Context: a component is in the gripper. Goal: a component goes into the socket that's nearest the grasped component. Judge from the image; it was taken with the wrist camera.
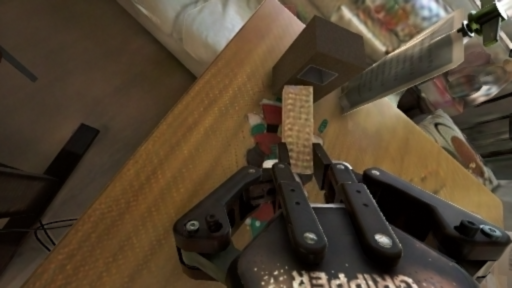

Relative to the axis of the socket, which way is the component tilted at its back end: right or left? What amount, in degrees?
left, 1°

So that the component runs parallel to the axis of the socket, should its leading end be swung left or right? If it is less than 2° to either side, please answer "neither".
neither

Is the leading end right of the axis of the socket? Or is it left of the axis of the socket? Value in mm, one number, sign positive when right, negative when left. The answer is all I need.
-17.8

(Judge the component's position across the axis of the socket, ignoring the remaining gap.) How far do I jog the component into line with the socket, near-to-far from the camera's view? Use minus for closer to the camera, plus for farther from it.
-6.4 mm

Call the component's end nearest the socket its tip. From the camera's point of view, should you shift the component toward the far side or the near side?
The near side

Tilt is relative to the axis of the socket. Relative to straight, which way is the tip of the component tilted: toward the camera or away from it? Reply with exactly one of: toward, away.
toward

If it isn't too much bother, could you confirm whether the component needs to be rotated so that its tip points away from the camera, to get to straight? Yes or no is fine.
Yes

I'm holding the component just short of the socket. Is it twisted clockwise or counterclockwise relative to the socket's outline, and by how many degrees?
Counterclockwise, 23 degrees.

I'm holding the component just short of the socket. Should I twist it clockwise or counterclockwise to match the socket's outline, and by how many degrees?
Clockwise, 23 degrees.

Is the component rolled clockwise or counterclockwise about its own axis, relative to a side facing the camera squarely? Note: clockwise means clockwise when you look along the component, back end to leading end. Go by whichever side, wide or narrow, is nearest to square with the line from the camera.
clockwise
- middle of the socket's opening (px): [317, 75]
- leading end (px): [296, 89]
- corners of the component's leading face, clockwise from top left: [284, 85], [312, 85], [308, 93], [282, 92]
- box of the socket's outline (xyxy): [298, 65, 337, 84]
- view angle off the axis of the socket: 56°

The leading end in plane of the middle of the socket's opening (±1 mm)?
no
